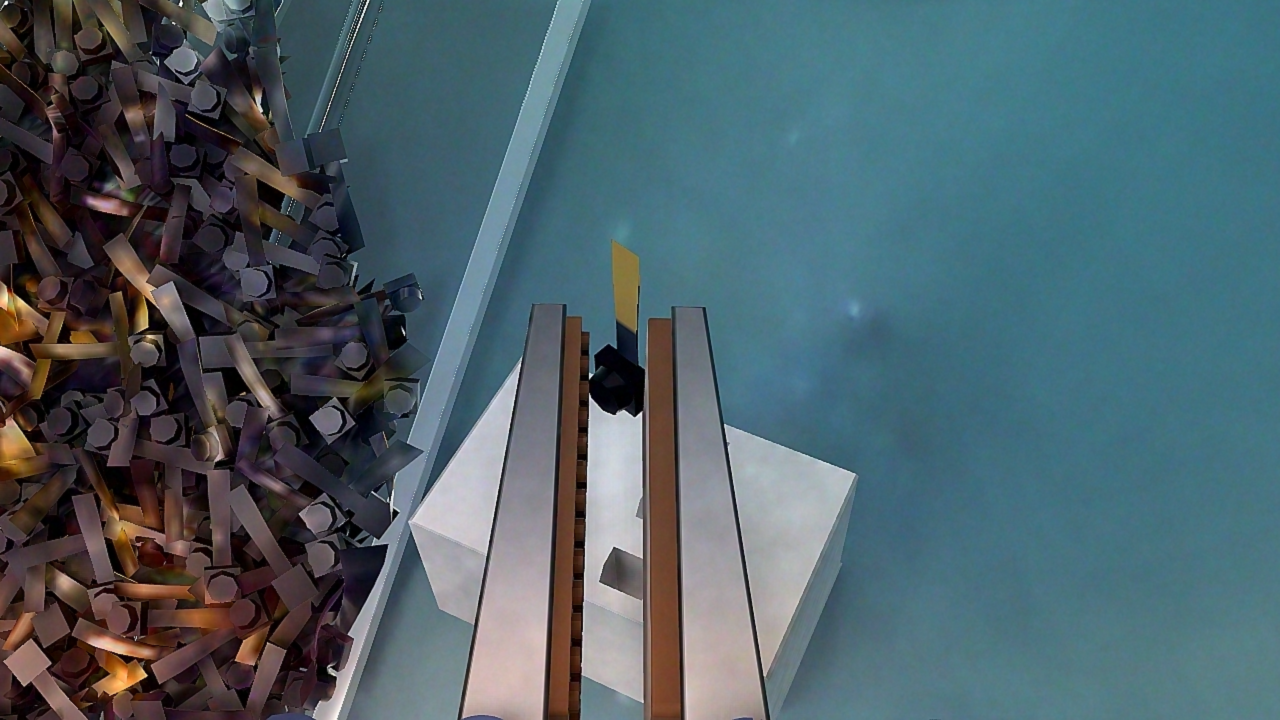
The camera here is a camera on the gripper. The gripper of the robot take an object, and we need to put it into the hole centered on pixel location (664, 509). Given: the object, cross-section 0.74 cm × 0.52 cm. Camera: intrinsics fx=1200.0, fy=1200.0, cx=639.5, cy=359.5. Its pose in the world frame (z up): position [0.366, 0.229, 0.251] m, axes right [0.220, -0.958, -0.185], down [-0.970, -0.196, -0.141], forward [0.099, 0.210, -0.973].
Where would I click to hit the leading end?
(616, 402)
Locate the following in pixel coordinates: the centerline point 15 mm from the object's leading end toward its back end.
(613, 331)
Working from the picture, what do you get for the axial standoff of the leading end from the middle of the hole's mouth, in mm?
33
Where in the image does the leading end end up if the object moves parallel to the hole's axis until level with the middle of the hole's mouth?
(625, 521)
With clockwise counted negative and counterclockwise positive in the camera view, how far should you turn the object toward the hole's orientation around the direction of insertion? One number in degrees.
+17°
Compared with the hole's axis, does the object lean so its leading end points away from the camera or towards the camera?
Towards
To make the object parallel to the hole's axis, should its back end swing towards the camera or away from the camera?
Towards
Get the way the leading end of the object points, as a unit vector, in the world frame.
[-0.54, 0.03, -0.84]
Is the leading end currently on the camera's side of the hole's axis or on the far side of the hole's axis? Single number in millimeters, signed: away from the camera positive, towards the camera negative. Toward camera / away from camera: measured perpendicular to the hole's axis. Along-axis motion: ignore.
-2
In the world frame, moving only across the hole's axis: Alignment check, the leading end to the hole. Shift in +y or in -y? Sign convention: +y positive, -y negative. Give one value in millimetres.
-6
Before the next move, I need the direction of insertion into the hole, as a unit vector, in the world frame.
[-0.51, 0.02, -0.86]
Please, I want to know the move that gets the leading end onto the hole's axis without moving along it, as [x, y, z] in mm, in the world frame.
[3.3, -5.6, -2.1]
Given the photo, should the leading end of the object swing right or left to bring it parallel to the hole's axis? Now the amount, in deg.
1 degree right
